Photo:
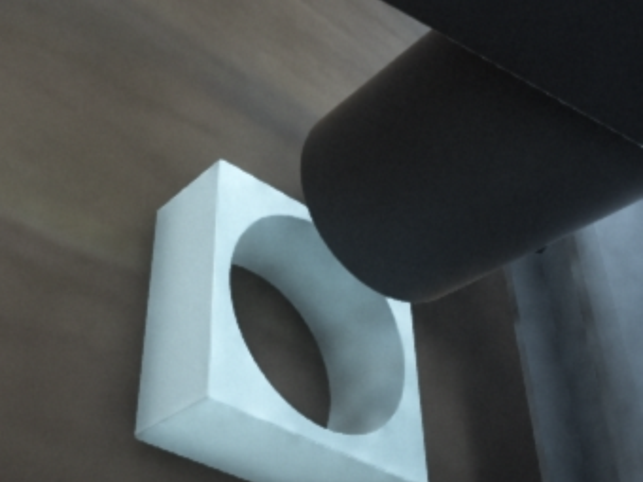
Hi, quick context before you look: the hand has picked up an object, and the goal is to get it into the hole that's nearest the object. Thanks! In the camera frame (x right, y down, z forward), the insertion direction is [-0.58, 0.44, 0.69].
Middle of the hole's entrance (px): (322, 319)
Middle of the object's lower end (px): (384, 204)
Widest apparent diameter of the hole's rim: 240 px
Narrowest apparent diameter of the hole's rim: 144 px
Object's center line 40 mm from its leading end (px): (586, 75)
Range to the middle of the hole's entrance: 16.1 cm
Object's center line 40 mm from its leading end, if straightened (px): (600, 65)
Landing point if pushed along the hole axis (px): (314, 249)

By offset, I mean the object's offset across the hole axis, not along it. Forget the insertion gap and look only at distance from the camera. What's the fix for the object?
Move it toward the camera.

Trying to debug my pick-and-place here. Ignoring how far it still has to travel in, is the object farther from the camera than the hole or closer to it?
Farther

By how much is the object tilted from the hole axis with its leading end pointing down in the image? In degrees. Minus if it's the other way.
-0.6

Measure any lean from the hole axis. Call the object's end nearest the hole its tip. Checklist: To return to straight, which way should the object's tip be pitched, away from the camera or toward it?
The tip should be pitched 8.6° toward the camera.

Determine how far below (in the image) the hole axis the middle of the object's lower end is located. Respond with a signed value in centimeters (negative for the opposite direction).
-1.13

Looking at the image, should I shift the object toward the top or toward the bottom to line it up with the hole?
Shift it toward the bottom of the image.
